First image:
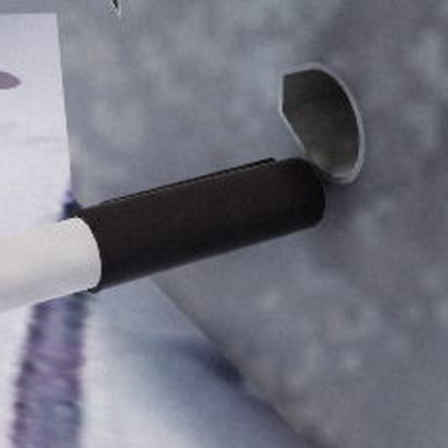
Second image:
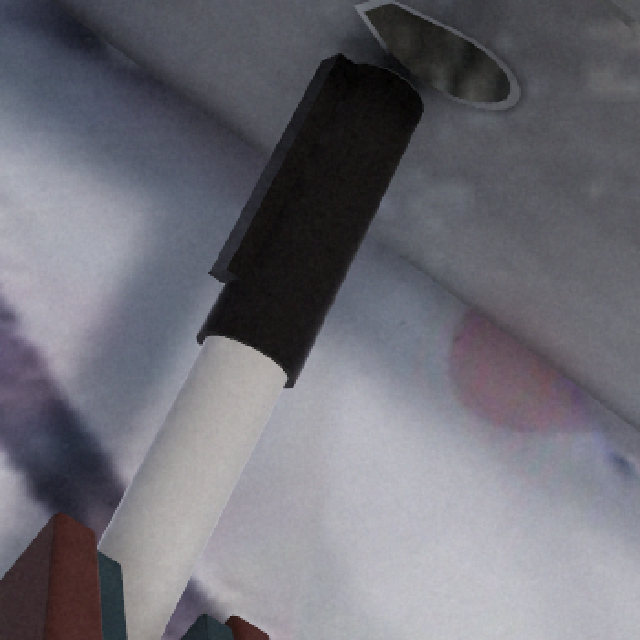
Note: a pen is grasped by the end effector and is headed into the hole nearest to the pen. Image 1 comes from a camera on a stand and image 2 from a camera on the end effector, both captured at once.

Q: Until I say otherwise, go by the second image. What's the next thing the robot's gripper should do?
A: Tilt the pen's rear end 3 degrees to the left and 5 degrees away from the viewer, pivoting on its leading end. Shift the pen 4 mm to the right and 10 mm toward the viewer. Then slide it straight in.

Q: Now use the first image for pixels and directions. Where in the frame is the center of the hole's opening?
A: [319, 119]

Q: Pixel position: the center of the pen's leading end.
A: [302, 187]

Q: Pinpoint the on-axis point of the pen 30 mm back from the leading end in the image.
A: [107, 240]

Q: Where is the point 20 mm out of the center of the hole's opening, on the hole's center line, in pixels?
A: [187, 164]

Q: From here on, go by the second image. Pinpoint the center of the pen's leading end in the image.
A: [377, 81]

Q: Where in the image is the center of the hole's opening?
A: [438, 55]

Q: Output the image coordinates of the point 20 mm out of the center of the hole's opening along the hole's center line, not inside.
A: [347, 218]

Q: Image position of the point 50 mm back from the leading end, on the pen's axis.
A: [164, 499]

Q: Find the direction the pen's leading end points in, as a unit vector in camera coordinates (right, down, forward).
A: [0.41, -0.81, 0.43]

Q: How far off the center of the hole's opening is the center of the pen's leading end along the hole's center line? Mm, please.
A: 2 mm

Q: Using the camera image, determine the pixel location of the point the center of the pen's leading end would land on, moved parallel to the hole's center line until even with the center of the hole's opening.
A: [386, 66]

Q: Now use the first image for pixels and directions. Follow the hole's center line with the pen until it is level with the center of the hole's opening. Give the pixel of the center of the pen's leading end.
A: [314, 183]

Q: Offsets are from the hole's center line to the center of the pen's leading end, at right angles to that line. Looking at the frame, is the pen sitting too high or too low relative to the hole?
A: Too low

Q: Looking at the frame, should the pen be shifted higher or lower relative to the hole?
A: Higher
